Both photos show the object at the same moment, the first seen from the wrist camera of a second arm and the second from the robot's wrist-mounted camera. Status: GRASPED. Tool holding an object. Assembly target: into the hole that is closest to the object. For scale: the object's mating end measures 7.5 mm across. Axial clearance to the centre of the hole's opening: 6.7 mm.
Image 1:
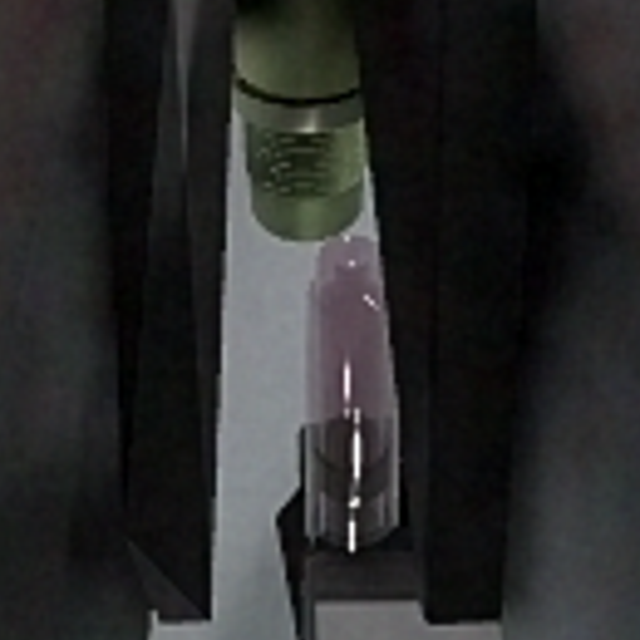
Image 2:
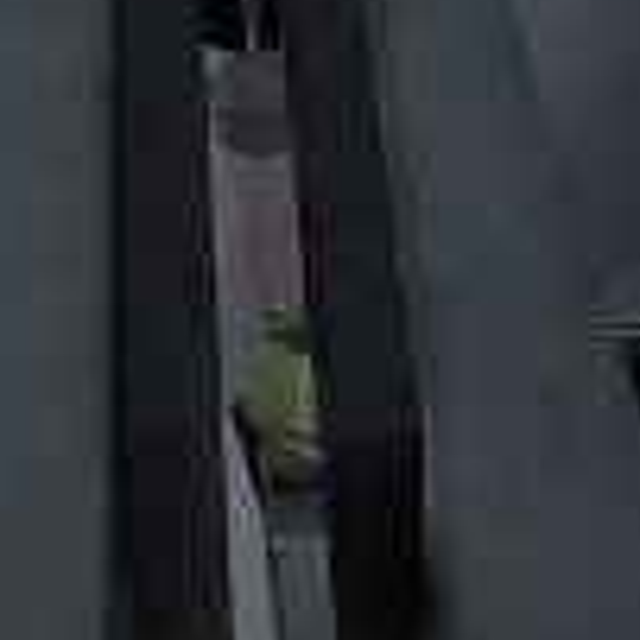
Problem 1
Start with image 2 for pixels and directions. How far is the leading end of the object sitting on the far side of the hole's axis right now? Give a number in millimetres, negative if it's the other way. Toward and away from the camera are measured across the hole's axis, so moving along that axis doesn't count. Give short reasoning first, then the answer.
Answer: Image 2: leading end at (275, 301), hole at (308, 315)
Image 1: leading end at (351, 257), hole at (307, 208)
Let g be the gap along the axis, d the offset away from image 2's camera, and s the offset to the right in image 2
s ≈ -2.4 mm
In image 2 it looks 1.2 mm out along the axis: 0.6 g + 0.8 d + 0.01 s = 1.2
In image 1 it looks 3.8 mm out along the axis: 0.8 g + 0.03 d + 0.6 s = 3.8
Solving: g = 6.7 mm, d = -3.5 mm
So: -3.5

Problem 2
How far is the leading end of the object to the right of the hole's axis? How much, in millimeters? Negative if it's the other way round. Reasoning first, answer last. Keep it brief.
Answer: Leading end at (275, 301), hole at (308, 315)
Gap along the axis ≈ 6.7 mm
Pushed straight in, it lands at (279, 354)
Its miss has a component of 31.2 px to the left
Scale that way ≈ 12.86 px/mm
Offset = 31.2 / 12.86 = 2.4 mm
So: -2.4
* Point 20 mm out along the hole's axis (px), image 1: (311, 411)
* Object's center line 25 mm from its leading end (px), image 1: (352, 489)
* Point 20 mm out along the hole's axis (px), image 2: (299, 143)
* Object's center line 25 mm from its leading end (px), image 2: (255, 63)
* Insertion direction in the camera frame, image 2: [0.06, 0.69, 0.72]
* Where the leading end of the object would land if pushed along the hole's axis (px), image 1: (351, 187)

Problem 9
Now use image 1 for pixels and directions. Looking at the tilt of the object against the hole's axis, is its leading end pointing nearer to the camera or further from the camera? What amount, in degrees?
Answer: 0 deg
